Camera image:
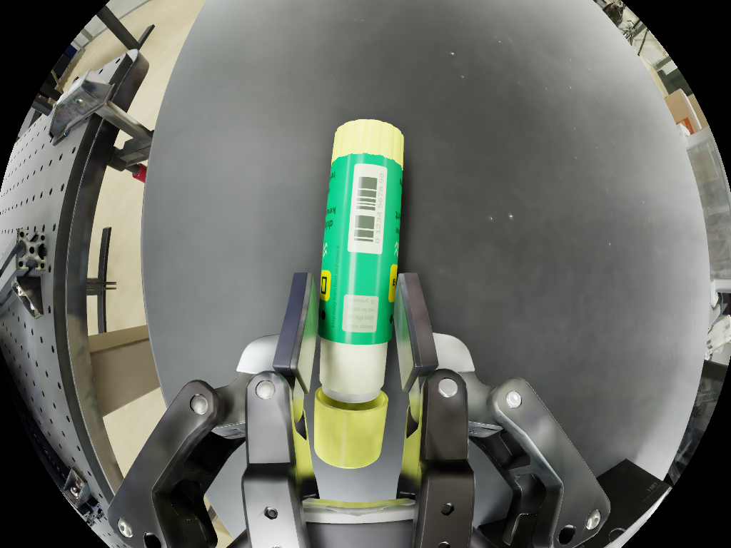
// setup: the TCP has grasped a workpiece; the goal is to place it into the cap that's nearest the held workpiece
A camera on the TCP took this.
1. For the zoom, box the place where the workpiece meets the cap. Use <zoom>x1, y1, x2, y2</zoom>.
<zoom>180, 130, 520, 470</zoom>
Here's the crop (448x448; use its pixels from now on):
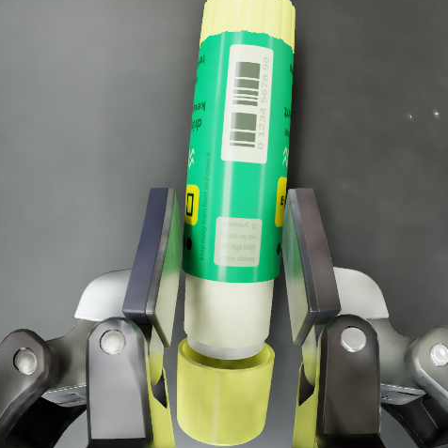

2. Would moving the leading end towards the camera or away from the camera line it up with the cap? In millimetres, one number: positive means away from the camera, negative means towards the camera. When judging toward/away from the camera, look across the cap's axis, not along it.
-2.5

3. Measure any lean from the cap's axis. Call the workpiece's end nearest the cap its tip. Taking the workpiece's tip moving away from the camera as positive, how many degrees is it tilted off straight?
2°

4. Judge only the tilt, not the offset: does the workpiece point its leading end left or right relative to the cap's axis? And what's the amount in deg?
1° right

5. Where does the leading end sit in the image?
(225, 342)

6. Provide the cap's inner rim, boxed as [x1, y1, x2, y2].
[182, 333, 269, 369]

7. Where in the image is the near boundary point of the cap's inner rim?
(224, 369)

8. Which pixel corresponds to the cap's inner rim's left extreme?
(182, 345)

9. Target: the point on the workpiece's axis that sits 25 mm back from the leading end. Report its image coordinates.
(230, 269)

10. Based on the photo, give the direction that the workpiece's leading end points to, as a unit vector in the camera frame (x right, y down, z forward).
[-0.07, 1.00, 0.00]

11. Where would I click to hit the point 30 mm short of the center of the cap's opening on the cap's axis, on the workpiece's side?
(233, 259)

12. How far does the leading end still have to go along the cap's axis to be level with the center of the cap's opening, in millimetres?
1.3 mm

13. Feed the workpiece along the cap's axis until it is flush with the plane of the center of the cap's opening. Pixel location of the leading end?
(225, 346)

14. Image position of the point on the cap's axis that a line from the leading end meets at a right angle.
(226, 345)
